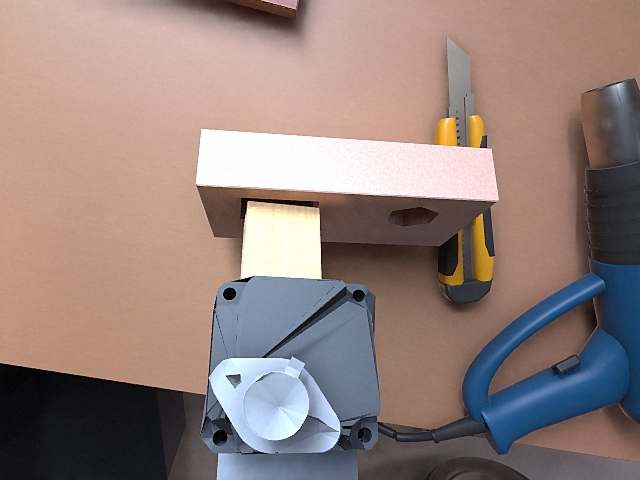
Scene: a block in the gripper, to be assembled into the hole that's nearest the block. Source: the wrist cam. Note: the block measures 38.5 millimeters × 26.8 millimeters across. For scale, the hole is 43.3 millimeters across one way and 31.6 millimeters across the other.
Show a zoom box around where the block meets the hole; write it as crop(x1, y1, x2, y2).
crop(180, 140, 370, 330)
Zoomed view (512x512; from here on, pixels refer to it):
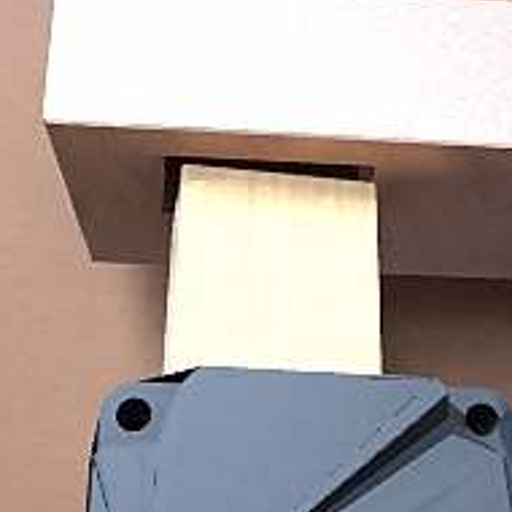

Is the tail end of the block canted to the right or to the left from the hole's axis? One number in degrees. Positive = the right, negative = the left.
+0.6

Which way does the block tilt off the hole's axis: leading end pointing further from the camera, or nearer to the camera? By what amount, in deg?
Further, 9.2 degrees

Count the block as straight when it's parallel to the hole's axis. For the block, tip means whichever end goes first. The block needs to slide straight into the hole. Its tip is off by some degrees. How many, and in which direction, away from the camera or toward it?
9.2 degrees, away from the camera.

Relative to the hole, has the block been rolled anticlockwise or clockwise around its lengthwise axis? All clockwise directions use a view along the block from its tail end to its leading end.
Clockwise

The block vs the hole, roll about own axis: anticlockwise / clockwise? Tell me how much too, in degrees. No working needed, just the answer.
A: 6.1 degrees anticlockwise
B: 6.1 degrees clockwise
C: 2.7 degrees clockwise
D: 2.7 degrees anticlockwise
B

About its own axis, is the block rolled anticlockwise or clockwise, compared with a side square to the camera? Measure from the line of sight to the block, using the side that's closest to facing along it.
Clockwise
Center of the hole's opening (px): [263, 191]
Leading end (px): [271, 206]
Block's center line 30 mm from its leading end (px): [268, 339]
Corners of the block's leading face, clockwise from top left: [182, 162], [376, 181], [349, 245], [172, 229]
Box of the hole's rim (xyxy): [152, 154, 375, 222]
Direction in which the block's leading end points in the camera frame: [-0.03, -0.89, 0.46]
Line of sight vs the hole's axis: 67.8 degrees
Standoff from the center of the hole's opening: 0.003 m
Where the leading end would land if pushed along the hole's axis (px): [271, 191]
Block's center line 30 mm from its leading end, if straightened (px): [266, 347]
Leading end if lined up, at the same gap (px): [262, 206]
